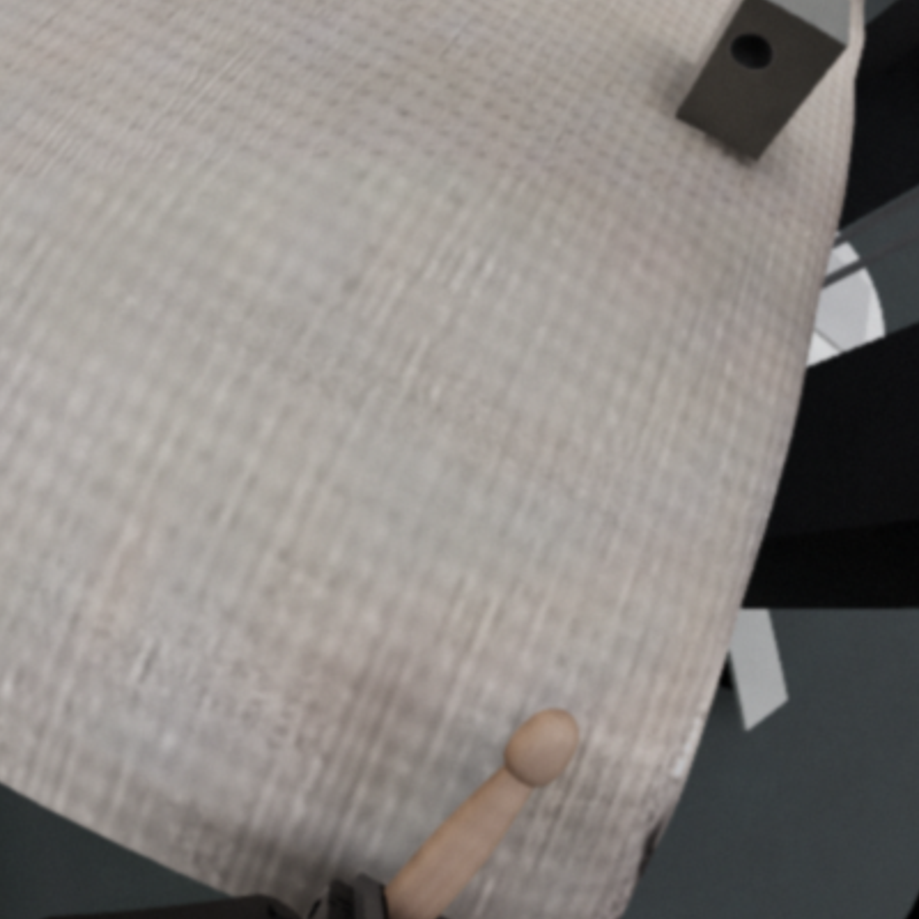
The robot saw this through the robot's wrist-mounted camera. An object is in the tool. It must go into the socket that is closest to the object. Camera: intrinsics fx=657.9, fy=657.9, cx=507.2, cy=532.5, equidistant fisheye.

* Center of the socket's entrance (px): (751, 51)
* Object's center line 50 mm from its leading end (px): (440, 869)
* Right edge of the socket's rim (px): (772, 58)
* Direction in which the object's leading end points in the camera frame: [0.59, -0.80, -0.01]
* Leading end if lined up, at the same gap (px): (537, 702)
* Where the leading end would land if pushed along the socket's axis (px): (766, 70)
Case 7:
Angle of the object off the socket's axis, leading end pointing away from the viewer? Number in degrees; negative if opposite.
-11
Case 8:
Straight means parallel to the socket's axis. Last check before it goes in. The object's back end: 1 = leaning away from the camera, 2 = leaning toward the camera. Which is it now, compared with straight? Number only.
1
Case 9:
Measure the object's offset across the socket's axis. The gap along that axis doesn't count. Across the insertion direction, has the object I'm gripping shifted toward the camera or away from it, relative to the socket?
It has shifted away from the camera.
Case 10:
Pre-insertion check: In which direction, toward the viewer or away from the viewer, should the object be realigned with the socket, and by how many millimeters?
Toward the viewer, 6.7 mm
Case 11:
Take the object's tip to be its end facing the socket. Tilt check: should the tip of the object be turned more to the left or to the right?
left
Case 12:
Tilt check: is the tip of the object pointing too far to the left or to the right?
right
